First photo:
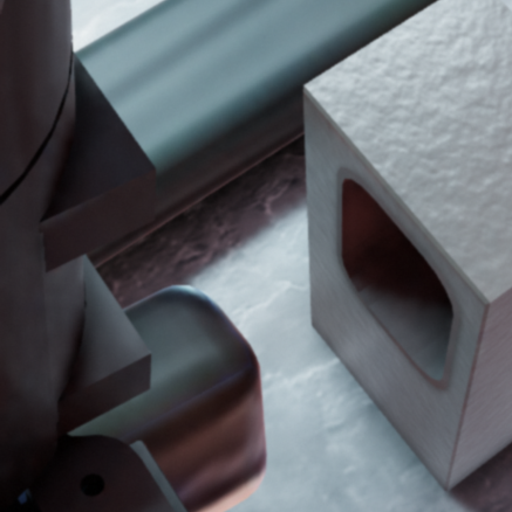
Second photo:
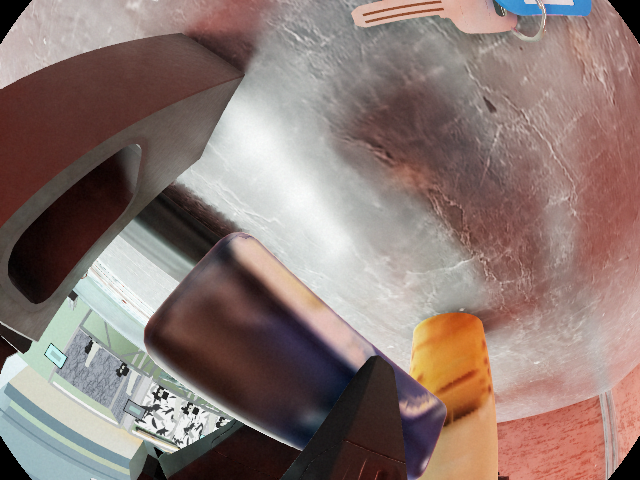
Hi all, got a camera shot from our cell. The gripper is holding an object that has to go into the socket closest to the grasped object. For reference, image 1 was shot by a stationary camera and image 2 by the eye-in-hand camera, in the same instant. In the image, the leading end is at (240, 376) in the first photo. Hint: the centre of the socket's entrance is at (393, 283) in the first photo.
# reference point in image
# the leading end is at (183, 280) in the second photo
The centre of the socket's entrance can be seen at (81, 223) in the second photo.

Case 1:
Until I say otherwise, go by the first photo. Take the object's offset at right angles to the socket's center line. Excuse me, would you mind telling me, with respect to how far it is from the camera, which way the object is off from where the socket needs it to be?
Too far from the camera

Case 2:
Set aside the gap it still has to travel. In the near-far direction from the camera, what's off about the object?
It's too far from the camera.

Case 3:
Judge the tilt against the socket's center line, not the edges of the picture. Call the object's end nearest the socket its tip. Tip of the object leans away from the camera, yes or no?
Yes

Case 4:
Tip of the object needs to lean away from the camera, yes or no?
No

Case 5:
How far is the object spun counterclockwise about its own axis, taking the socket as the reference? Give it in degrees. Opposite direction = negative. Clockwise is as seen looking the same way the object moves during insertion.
13

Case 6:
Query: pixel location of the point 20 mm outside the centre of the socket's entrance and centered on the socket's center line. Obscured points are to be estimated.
(307, 343)

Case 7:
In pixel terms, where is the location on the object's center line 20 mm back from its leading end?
(145, 429)

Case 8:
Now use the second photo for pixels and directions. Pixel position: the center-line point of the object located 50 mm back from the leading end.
(306, 379)

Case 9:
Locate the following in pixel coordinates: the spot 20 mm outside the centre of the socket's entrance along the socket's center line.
(133, 269)

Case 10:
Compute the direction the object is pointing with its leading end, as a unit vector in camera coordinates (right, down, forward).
[-0.68, -0.69, -0.24]

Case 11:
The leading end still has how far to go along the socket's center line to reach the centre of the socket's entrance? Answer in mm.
32.2 mm

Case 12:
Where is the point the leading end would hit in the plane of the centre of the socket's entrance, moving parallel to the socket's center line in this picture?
(101, 214)

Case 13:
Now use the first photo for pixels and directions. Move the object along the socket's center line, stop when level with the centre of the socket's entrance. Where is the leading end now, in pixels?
(376, 281)
